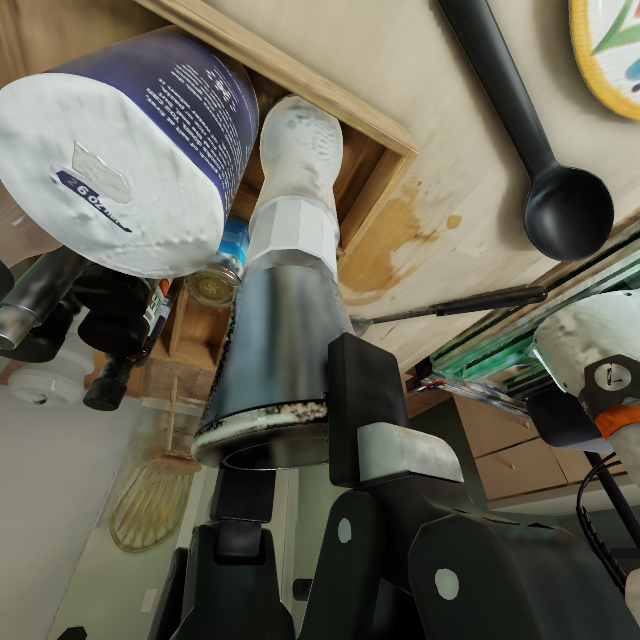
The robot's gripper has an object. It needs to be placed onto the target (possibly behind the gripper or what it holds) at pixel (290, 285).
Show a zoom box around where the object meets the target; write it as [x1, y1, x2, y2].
[50, 230, 380, 560]
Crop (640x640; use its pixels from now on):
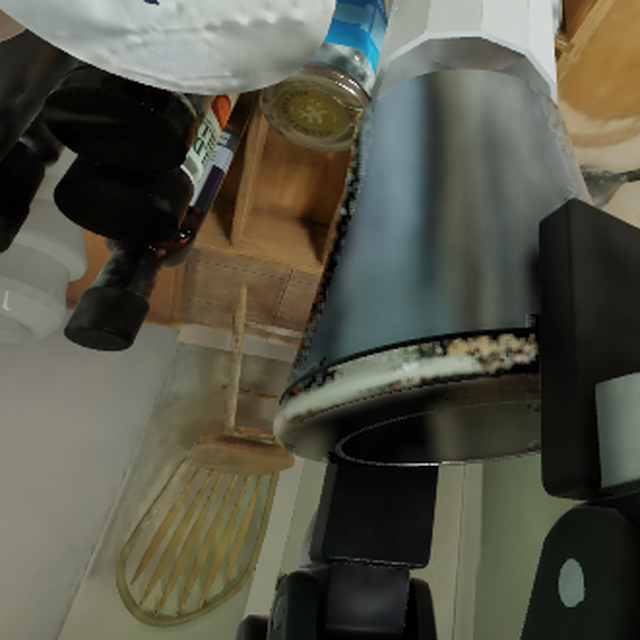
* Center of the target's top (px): (466, 107)
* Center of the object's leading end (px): (462, 143)
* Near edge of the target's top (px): (473, 30)
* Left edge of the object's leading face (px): (353, 144)
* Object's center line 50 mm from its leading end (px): (477, 365)
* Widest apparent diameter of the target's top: 185 px
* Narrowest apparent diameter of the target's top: 134 px
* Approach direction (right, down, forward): [-0.01, -0.77, 0.64]
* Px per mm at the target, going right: 4.5
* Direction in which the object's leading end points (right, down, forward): [-0.11, -0.82, 0.57]
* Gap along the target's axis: 5 mm
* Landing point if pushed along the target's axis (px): (463, 127)
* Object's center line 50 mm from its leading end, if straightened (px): (444, 358)
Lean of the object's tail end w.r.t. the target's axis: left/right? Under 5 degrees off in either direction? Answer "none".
Right
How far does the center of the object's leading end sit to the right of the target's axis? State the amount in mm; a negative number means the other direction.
0
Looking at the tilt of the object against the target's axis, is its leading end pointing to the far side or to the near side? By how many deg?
Near side, 4.5 degrees
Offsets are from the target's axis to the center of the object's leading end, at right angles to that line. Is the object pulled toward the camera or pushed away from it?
pushed
